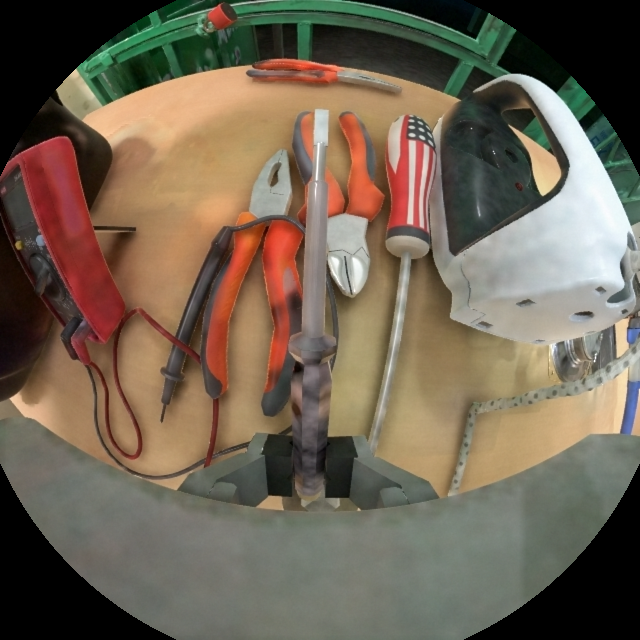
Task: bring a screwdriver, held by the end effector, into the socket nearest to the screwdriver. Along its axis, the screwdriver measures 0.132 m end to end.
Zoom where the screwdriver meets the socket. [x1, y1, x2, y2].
[260, 410, 370, 520]
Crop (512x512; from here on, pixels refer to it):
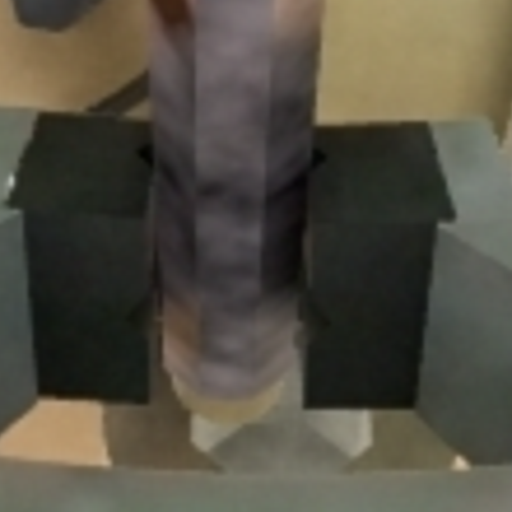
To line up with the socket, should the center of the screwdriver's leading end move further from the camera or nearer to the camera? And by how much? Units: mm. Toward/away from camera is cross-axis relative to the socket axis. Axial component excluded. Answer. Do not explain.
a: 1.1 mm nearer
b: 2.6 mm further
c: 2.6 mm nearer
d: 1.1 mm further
c
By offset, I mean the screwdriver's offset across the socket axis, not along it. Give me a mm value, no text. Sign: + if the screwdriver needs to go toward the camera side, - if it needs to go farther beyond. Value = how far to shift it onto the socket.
2.6
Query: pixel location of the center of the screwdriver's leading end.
(228,384)
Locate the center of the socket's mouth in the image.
(281,414)
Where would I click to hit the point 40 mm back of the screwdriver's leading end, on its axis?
(234,104)
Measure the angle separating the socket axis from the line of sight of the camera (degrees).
30 degrees
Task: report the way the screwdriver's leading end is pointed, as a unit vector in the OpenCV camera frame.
[-0.04, 0.95, 0.32]
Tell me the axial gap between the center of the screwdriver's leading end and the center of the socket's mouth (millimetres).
1.4 mm
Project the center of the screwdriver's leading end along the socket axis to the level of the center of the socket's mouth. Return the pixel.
(228,391)
